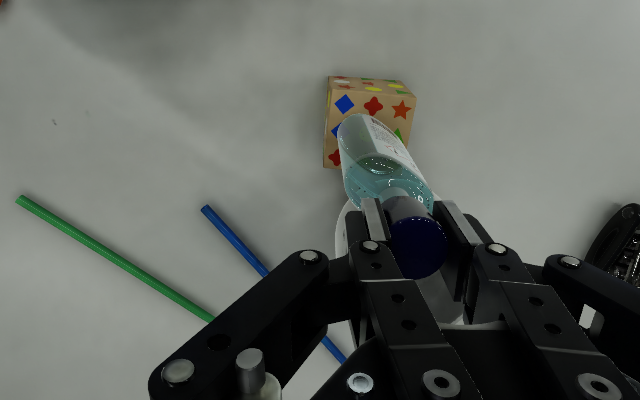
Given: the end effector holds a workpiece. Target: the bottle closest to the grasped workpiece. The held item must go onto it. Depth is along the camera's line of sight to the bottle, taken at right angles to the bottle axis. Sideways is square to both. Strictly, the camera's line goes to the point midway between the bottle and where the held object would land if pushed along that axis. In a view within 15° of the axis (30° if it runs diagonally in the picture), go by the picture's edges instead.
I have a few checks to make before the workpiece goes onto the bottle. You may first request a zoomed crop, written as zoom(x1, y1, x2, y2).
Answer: zoom(320, 170, 460, 310)
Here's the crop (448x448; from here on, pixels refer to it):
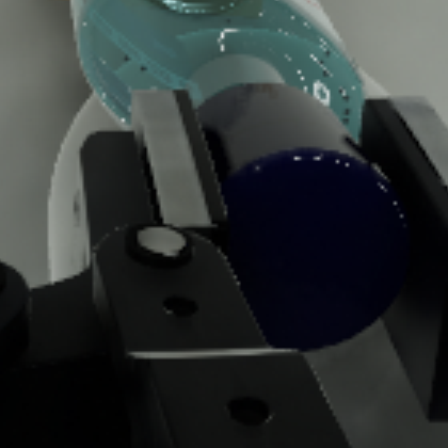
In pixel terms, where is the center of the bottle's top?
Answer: (234, 104)
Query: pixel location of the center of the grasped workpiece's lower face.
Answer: (258, 170)
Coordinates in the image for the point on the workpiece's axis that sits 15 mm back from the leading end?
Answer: (281, 215)
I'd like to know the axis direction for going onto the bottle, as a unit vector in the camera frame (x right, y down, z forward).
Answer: [-0.01, -0.42, 0.91]
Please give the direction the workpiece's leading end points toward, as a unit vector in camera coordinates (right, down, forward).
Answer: [0.00, -0.30, 0.95]
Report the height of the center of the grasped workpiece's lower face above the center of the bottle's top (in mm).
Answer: 21.5
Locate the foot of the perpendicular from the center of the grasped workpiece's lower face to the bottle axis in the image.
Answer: (262, 174)
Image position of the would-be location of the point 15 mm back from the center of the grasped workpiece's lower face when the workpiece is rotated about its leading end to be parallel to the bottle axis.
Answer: (281, 229)
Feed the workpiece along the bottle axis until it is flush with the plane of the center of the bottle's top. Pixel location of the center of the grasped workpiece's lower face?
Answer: (231, 100)
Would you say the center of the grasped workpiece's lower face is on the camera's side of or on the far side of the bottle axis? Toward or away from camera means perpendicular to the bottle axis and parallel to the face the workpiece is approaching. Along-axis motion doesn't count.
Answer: Camera's side
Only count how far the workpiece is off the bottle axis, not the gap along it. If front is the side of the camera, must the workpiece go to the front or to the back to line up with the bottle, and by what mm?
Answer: To the back, 0.8 mm.
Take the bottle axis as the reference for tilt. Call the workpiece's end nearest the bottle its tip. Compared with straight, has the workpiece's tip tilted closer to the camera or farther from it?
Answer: Farther from the camera.
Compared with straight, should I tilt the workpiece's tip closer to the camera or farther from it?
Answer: Closer to the camera.
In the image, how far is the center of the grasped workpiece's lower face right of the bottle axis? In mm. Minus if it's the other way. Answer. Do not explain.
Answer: -0.3
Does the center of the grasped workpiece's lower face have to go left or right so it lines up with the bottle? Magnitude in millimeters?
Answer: 0.3 mm right
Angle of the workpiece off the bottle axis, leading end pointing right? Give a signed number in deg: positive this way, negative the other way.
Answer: -2
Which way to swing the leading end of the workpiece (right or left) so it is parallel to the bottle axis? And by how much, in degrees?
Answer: 2° right
